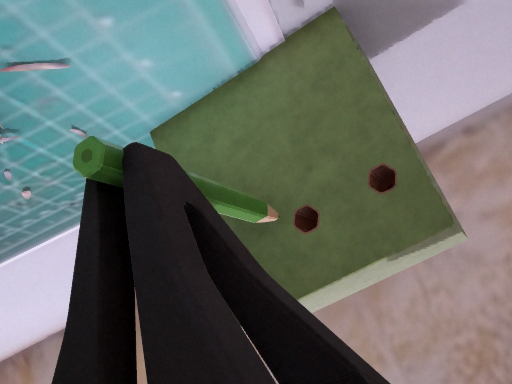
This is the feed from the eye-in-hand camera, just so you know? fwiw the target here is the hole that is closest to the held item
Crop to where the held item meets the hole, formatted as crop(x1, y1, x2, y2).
crop(200, 130, 330, 260)
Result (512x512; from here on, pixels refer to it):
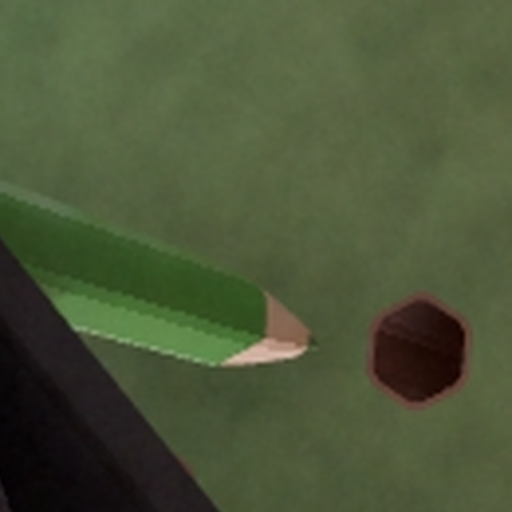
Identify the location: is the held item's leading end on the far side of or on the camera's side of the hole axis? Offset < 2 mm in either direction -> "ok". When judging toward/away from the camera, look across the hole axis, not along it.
Far side
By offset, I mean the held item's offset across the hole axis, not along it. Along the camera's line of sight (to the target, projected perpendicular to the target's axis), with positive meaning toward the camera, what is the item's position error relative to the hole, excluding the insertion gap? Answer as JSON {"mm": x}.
{"mm": -6.4}
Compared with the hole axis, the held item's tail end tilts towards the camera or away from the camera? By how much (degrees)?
Towards, 1°
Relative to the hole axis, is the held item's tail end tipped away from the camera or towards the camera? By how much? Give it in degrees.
Towards, 1°
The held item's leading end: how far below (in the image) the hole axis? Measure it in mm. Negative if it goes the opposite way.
2.4
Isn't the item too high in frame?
No
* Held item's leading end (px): x=316, y=346
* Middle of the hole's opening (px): x=418, y=351
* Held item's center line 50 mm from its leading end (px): x=30, y=254
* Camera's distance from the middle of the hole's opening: 19.0 cm
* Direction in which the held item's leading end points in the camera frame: [0.42, 0.16, 0.89]
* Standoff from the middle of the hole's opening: 6.9 mm
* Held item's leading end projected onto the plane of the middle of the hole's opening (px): x=346, y=355
